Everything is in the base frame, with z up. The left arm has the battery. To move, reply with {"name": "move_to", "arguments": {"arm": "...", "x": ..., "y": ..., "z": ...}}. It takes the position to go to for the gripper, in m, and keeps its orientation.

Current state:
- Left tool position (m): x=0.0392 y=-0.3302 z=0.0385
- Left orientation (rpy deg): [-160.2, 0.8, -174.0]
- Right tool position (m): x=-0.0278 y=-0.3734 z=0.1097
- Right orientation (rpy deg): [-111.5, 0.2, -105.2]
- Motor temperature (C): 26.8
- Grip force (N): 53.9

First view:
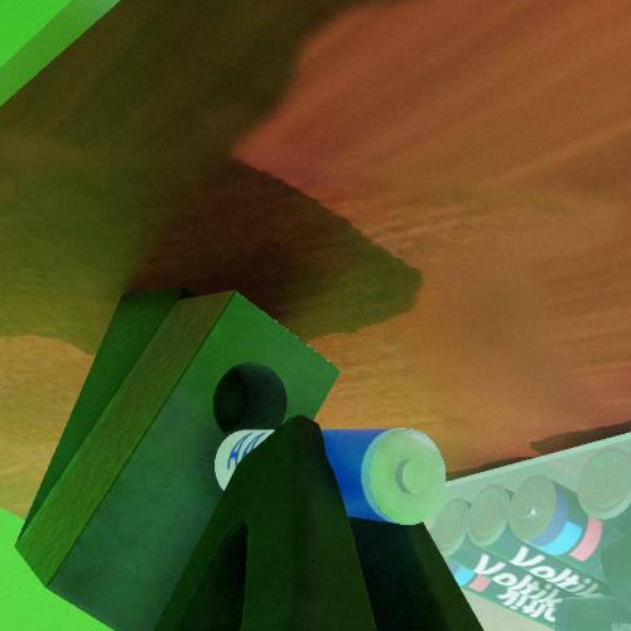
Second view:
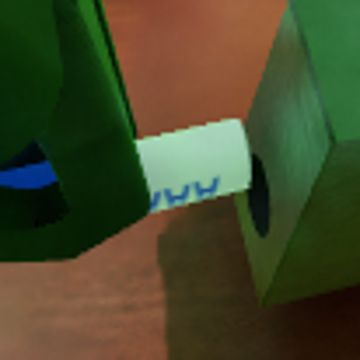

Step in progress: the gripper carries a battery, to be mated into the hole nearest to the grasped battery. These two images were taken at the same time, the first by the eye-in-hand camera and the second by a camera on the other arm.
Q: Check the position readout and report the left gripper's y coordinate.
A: -0.3302 m
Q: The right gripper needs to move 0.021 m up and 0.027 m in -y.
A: {"name": "move_to", "arguments": {"arm": "right", "x": -0.0278, "y": -0.4004, "z": 0.1307}}
